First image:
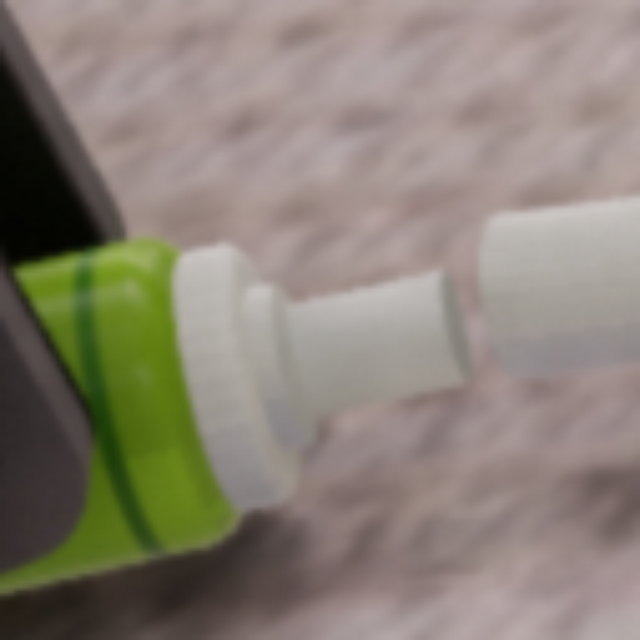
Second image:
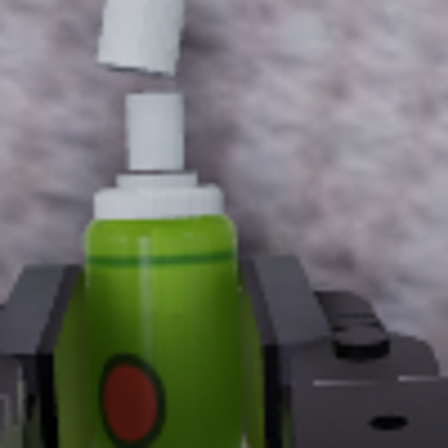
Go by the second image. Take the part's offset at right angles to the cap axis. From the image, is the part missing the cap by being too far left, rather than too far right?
No
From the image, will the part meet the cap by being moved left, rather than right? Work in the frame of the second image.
Yes
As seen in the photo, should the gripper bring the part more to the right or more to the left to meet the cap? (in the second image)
It should bring it more to the left.
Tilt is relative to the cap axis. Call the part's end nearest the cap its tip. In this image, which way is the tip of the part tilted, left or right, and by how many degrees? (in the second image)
Left, 11 degrees
